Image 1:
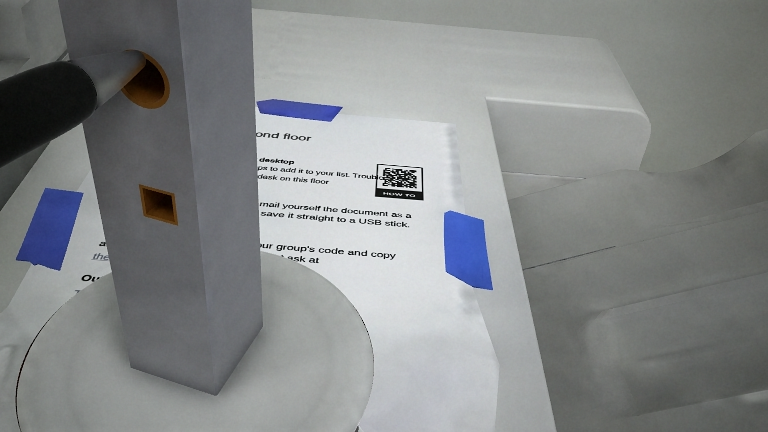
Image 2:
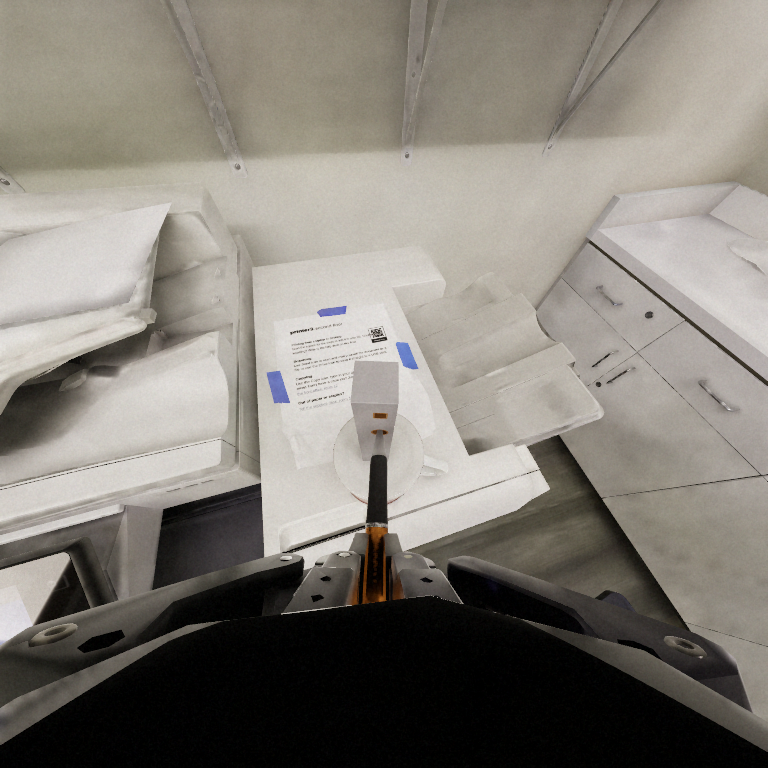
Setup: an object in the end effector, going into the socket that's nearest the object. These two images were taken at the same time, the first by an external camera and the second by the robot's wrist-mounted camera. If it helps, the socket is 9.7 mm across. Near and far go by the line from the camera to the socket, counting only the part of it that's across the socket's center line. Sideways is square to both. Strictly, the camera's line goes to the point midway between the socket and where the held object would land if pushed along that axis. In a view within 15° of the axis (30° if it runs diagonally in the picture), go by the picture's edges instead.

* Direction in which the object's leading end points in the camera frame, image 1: [0.30, -0.45, 0.84]
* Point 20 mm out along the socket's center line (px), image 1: (72, 129)
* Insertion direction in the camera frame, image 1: [0.31, -0.55, 0.77]
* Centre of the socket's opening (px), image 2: (379, 432)
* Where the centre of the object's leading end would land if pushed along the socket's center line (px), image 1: (138, 58)
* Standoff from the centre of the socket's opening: 0 mm
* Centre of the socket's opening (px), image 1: (141, 79)
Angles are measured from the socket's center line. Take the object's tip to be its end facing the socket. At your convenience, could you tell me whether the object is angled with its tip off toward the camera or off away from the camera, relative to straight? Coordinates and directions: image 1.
Away
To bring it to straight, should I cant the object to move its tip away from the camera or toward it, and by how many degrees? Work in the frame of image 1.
Tip toward the camera, 4.3°
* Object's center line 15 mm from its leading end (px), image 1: (84, 84)
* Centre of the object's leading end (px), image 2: (379, 430)
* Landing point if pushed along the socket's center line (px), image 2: (379, 430)
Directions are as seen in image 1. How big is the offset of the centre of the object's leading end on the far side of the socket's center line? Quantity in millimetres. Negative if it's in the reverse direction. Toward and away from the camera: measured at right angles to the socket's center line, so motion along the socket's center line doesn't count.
-3
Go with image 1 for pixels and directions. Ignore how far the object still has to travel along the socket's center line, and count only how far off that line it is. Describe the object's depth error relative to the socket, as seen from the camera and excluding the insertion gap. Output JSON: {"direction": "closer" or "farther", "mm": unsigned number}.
{"direction": "closer", "mm": 3}
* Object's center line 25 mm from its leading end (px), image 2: (378, 468)
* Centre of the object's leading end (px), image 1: (137, 59)
